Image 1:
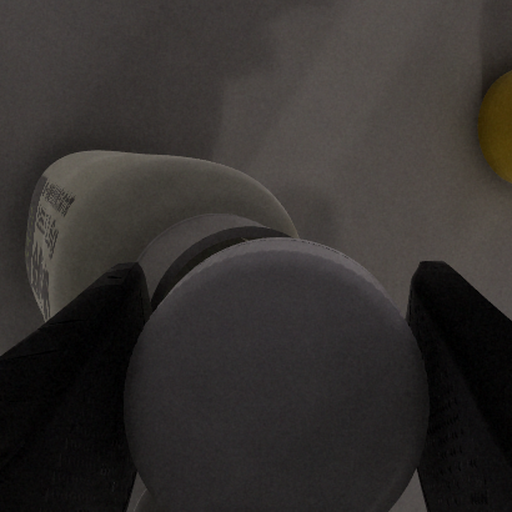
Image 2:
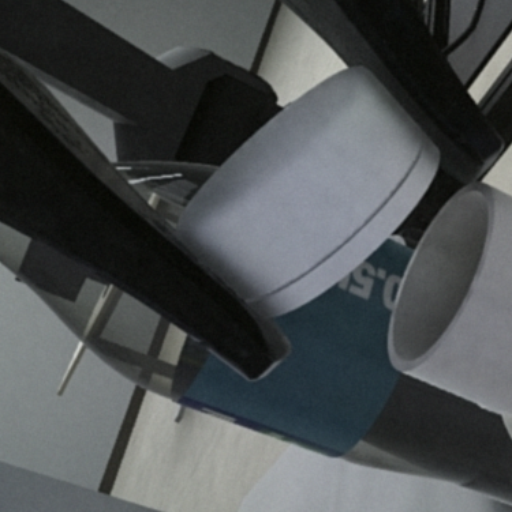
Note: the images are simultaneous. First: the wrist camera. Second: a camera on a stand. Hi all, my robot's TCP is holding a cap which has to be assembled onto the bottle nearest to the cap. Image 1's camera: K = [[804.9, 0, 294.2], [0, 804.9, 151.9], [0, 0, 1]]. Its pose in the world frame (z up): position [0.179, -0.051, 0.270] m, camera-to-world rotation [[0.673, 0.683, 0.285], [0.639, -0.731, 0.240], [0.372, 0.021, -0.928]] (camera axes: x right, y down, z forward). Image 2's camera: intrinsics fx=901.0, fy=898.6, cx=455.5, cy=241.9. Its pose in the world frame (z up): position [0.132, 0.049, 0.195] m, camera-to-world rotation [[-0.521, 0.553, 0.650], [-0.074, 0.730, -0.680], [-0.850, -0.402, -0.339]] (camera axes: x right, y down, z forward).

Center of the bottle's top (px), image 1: (246, 327)
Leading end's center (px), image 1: (279, 372)
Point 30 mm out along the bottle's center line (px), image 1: (319, 379)
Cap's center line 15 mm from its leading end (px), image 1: (276, 401)
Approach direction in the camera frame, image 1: [-0.37, -0.02, 0.93]
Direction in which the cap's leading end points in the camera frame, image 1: [0.00, 0.03, 1.00]
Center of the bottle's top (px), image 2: (437, 274)
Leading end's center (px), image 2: (343, 226)
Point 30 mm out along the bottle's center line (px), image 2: (266, 196)
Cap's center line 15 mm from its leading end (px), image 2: (278, 157)
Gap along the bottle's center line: 17 mm
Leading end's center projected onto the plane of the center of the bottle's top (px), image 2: (434, 268)
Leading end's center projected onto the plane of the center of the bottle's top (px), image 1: (242, 344)
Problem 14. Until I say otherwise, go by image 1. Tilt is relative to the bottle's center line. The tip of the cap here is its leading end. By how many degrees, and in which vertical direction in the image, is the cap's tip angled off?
3° down
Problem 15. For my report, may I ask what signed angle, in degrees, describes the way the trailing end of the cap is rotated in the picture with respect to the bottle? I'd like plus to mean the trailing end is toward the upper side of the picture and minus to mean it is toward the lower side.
+3°
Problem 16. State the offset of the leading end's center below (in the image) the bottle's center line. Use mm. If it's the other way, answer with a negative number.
3
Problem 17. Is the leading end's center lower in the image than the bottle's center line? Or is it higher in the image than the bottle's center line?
Lower
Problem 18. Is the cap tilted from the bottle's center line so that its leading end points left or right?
Right
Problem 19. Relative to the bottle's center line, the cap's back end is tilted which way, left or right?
Left
